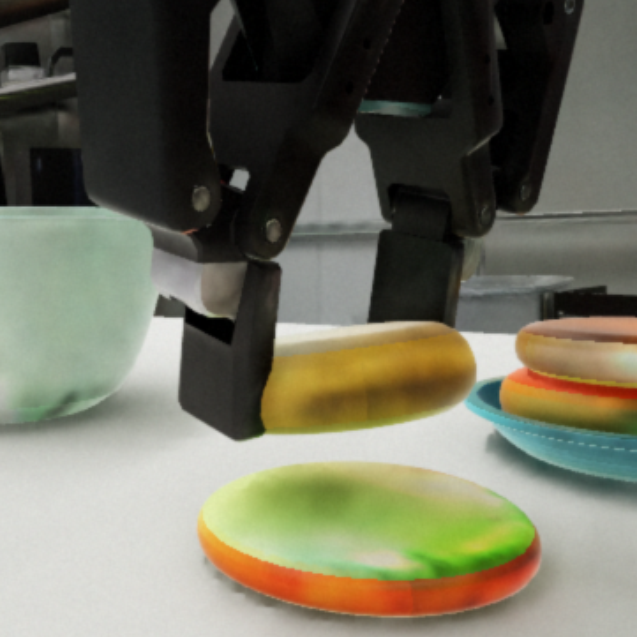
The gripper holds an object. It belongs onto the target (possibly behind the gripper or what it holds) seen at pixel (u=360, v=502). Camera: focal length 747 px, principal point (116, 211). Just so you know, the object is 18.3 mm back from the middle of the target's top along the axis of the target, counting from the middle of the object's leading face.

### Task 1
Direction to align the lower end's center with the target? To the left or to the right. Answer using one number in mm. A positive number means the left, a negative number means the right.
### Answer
-4.5
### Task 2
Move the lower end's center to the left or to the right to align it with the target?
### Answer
Right
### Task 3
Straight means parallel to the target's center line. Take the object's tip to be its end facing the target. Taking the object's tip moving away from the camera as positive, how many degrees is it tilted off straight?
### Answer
-5°
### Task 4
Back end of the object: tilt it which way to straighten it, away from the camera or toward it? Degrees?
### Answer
Toward the camera, 5°
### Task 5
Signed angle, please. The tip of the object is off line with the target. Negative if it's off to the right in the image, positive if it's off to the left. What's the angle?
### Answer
-7°
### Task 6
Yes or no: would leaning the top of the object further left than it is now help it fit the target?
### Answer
no
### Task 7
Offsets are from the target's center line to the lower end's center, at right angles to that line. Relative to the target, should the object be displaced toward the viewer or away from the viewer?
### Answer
Toward the viewer
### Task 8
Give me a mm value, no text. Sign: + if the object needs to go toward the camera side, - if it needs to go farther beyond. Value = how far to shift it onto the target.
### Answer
2.5
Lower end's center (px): (336, 417)
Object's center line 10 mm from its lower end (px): (329, 373)
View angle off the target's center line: 72°
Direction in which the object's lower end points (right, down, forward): [0.12, 0.98, -0.15]
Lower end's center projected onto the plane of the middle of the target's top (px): (339, 497)
